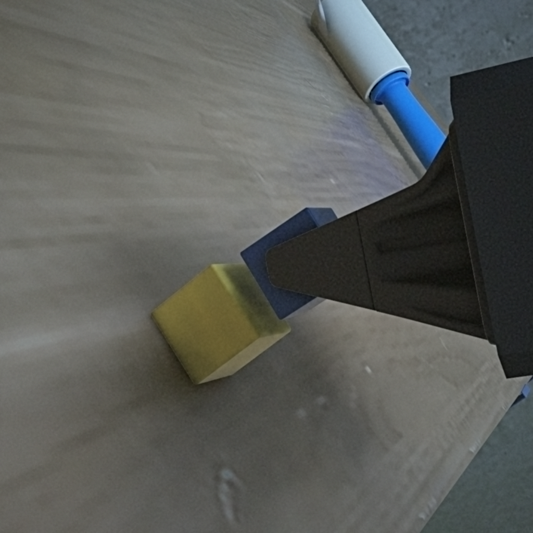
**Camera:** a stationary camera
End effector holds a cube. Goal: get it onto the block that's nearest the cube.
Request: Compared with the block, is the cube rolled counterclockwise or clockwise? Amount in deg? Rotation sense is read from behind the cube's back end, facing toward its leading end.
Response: Counterclockwise, 3°
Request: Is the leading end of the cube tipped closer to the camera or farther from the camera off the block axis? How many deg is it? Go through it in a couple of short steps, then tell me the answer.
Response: Leading end at (273, 284)
10 mm back along its center line: (298, 267)
If it were straight, that would be at (297, 265)
The difference has a component of 0.0 px farther from the camera
At about 0.97 px/mm, that's 0.0 / 0.97 = 0.0 mm
Its back end leans asin(0.0 / 10) = 0° that way
So: 0°
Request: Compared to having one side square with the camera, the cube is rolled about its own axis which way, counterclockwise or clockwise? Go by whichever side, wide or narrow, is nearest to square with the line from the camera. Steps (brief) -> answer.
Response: Across its leading end, its midline runs from (253, 251) to (292, 317)
Square to the camera, that would run from (251, 251) to (294, 316)
So it's rolled about 7° clockwise
So: Clockwise
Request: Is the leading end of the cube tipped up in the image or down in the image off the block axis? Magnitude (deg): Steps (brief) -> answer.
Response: Leading end at (273, 284)
10 mm back along its center line: (298, 267)
If it were straight, that would be at (297, 265)
The difference has a component of 2.3 px down in the image
At about 3.23 px/mm, that's 2.3 / 3.23 = 0.7 mm
Its back end leans asin(0.7 / 10) = 4° that way, so its leading end points up in the image
So: Up, 4°
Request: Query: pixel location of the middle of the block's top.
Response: (253, 297)
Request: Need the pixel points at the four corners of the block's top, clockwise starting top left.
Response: (211, 262), (247, 261), (293, 330), (259, 336)
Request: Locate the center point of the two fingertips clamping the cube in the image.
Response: (282, 269)
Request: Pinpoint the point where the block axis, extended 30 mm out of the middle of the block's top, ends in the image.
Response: (326, 240)
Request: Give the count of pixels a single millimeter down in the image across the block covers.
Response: 3.2
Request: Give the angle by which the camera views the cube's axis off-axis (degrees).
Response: 71°
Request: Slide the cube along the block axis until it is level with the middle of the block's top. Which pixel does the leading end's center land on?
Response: (255, 297)
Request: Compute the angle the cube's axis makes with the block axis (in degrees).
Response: 4°
